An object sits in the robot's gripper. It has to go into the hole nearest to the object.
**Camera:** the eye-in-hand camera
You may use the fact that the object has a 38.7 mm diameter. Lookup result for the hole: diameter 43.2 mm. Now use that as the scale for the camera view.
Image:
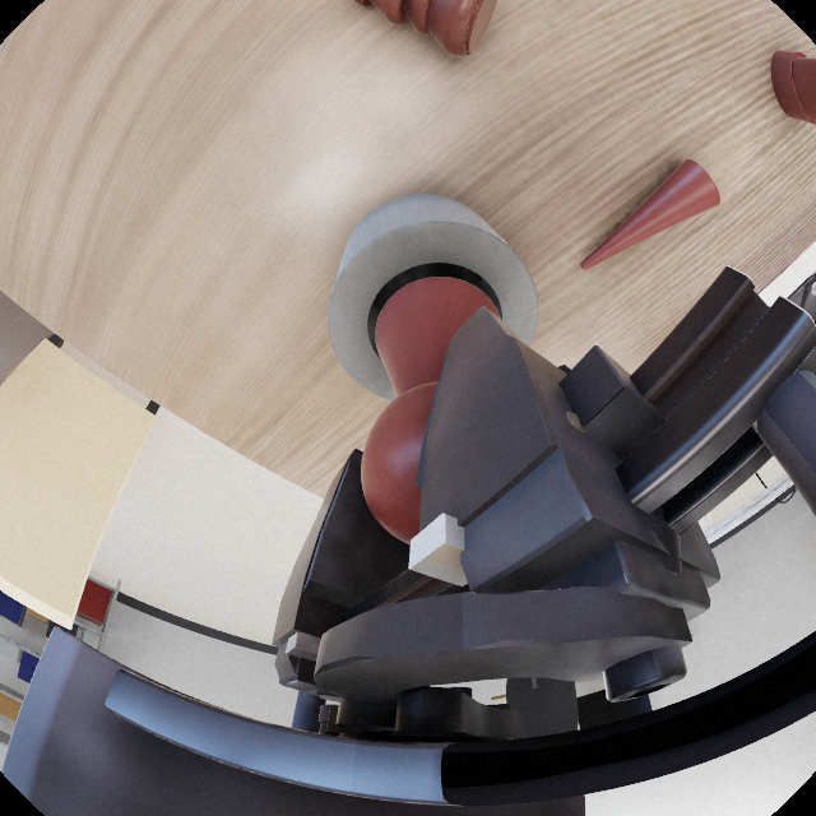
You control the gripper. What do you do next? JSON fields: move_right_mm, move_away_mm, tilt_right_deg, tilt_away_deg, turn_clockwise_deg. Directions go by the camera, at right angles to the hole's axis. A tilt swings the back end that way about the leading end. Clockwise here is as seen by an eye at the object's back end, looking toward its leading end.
{"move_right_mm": -0.4, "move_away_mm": -0.3, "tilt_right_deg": 4, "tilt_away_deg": 4, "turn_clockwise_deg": 0}
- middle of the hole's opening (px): (436, 327)
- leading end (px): (439, 334)
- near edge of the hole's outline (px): (420, 264)
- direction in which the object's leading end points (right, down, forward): [0.02, -0.63, 0.78]
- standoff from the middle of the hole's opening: 4 mm
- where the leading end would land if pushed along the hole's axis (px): (437, 327)
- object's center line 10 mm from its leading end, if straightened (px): (443, 351)
